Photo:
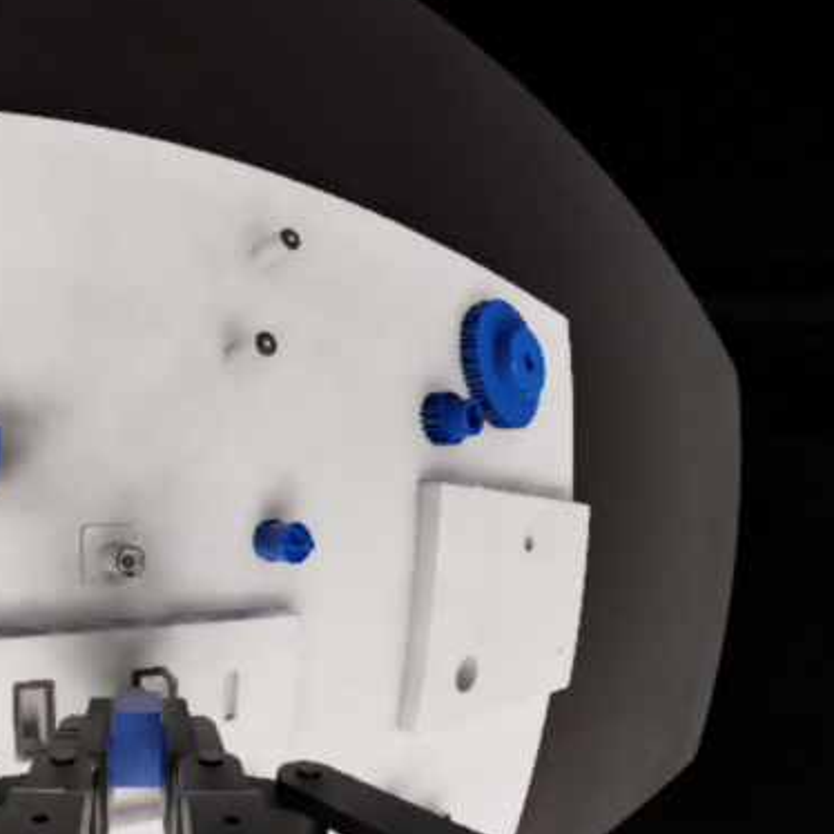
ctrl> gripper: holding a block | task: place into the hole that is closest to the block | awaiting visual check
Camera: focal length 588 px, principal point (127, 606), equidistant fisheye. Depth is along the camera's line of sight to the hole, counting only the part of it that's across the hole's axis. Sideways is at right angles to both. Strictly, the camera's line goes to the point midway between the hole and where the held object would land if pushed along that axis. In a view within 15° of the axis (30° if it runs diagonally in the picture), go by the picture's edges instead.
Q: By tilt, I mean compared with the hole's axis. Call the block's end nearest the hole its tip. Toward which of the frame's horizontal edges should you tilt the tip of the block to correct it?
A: Toward the bottom edge

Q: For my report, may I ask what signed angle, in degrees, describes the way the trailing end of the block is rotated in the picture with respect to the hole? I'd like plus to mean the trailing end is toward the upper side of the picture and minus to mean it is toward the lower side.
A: -15.4°

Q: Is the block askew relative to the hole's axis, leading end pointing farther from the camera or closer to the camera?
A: Farther

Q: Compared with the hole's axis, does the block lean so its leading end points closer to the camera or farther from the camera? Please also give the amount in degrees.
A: 17.5 deg farther

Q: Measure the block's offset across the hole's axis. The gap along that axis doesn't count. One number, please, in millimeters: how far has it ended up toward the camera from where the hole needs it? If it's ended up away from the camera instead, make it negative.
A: +5.8 mm

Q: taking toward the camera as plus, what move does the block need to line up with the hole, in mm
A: -5.8 mm

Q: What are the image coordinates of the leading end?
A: (138, 713)

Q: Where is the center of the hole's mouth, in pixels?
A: (155, 705)

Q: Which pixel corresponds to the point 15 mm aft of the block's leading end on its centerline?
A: (137, 733)

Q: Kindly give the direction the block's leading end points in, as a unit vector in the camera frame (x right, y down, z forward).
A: [0.03, -0.18, 0.98]

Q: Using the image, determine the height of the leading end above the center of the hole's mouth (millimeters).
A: 5.2

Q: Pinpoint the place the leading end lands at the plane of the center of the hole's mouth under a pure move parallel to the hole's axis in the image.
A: (131, 707)
